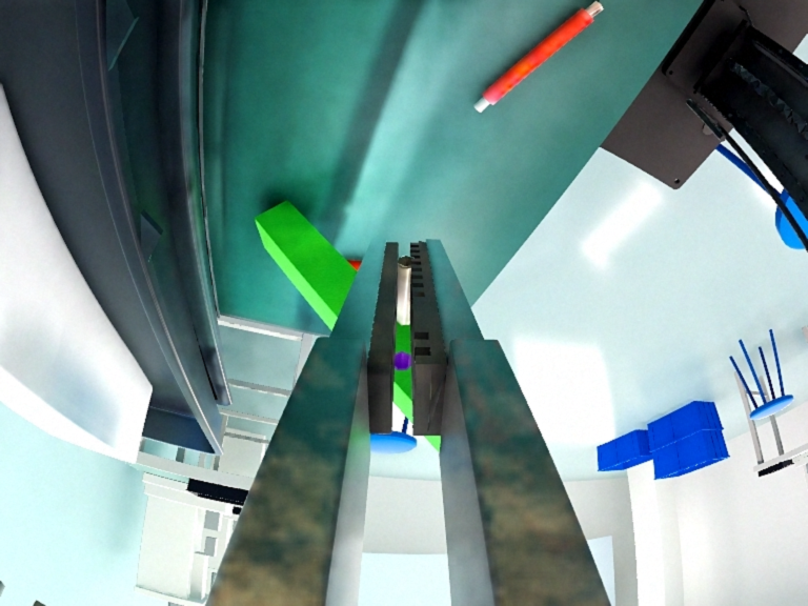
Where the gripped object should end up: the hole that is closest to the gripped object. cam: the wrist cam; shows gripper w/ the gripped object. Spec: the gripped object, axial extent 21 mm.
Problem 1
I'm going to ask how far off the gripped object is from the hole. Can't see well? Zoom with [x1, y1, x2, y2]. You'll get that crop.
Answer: [320, 220, 510, 410]
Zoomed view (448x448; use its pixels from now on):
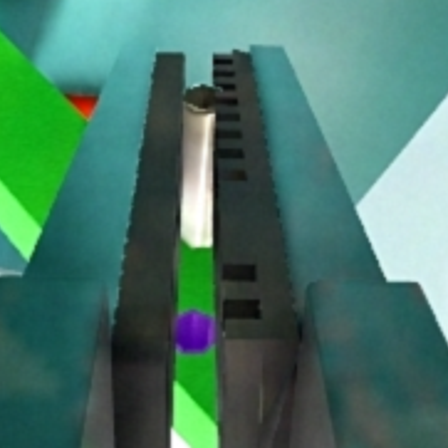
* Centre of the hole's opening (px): [192, 332]
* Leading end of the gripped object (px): [199, 233]
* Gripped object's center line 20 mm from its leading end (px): [203, 105]
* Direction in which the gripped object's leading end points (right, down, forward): [-0.01, 0.61, 0.79]
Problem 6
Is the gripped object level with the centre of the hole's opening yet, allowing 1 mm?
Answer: No
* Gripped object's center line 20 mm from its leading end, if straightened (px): [203, 113]
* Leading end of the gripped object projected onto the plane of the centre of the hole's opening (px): [197, 297]
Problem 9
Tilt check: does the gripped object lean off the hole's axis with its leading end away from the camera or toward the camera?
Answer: Toward
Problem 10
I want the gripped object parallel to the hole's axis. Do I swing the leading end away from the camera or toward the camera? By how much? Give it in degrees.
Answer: Away, 3°
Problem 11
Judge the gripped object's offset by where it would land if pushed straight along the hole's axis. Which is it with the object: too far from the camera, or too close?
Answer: Too far from the camera, 4.7 mm.
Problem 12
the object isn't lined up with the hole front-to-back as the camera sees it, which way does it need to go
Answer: forward, toward the camera
